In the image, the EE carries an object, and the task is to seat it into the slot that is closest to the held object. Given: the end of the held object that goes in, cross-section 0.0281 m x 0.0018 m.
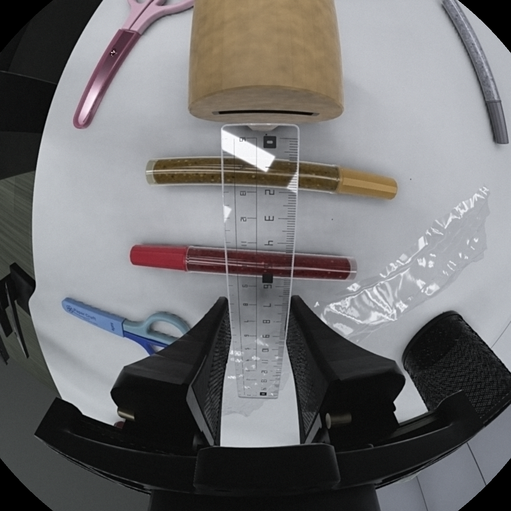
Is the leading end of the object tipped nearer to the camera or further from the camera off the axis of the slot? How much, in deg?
1° nearer
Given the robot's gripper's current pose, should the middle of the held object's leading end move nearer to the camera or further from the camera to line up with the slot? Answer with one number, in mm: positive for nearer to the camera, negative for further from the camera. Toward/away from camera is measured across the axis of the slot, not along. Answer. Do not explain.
7.1
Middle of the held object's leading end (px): (260, 123)
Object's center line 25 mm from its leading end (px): (259, 190)
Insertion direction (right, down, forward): [0.00, -0.92, -0.39]
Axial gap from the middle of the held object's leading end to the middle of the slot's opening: 2.9 mm
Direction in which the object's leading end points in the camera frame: [0.00, -0.91, -0.41]
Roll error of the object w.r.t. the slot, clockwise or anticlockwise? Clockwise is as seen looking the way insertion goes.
Anticlockwise
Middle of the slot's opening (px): (266, 111)
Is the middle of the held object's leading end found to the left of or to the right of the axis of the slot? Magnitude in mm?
2.1 mm left
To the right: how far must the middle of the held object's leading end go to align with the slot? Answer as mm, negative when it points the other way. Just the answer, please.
2.1
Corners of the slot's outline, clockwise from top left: (217, 111), (314, 112), (311, 115), (219, 114)
